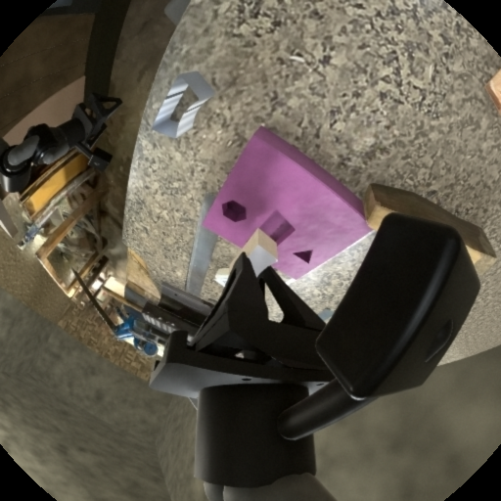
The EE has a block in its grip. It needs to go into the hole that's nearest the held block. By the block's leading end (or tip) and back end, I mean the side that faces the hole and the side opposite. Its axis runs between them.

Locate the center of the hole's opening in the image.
(271, 234)

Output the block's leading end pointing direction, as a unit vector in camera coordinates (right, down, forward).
[0.02, -0.71, 0.70]

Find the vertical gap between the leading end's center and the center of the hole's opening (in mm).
22.3 mm

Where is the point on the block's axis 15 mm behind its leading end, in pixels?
(253, 266)

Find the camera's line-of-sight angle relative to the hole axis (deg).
45.7°

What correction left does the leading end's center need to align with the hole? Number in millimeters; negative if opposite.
-9.1

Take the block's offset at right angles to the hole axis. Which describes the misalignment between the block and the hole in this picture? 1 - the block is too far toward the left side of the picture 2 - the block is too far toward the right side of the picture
1

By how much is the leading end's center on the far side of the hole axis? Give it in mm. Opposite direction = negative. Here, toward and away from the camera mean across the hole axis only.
+3.4

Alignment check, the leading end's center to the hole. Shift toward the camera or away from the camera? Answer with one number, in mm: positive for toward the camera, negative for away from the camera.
+3.4

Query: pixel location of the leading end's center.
(253, 252)

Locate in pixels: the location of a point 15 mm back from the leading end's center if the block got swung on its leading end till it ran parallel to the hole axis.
(248, 267)

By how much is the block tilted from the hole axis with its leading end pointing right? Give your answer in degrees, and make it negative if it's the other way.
-13.5

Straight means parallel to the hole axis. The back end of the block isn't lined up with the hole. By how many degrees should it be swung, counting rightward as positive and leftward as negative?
-13.5°

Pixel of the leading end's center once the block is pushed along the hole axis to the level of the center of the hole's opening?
(260, 233)

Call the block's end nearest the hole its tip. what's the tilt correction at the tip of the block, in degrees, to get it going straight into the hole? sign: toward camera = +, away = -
+6.8°

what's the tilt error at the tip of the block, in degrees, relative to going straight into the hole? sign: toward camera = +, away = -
-6.8°

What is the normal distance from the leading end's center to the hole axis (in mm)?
9.7 mm
